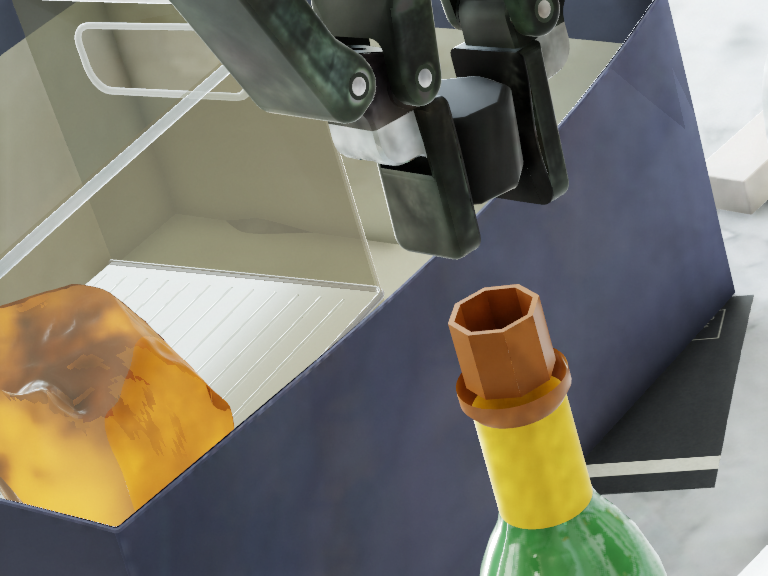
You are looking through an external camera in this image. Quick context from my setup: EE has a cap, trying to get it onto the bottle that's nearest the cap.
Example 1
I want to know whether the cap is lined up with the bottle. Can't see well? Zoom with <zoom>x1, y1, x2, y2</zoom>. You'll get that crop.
<zoom>200, 0, 600, 400</zoom>
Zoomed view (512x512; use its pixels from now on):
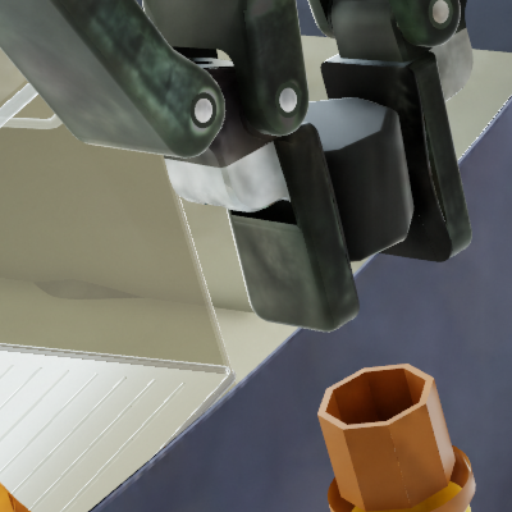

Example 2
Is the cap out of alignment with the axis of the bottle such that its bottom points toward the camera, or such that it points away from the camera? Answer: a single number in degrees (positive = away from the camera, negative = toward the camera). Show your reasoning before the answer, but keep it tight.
If it were straight, the cap would be seen about 63° from end-on
It's seen about 65° from end-on
Its tail end leans 65 - 63 = 2° away from the camera, so its bottom points toward the camera
Final answer: -2

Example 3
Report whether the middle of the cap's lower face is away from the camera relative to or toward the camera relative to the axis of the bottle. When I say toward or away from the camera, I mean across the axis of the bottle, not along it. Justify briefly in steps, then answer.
Bottom at (342, 235), bottle at (375, 396)
Gap along the axis ≈ 31.4 mm
Pushed straight on, it lands at (383, 383)
Its miss has a component of 10.4 px away from the camera
Scale that way ≈ 2.77 px/mm
Offset = 10.4 / 2.77 = 3.8 mm
Final answer: away

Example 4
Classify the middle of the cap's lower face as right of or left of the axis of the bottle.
right

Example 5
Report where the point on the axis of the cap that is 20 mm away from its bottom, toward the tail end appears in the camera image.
(323, 133)

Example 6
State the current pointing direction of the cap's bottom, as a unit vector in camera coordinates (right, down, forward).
[0.18, 0.88, 0.45]

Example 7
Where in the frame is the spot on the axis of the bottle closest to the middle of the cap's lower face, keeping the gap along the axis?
(334, 247)

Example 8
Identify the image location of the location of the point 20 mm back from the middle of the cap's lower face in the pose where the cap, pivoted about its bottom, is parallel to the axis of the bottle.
(315, 137)
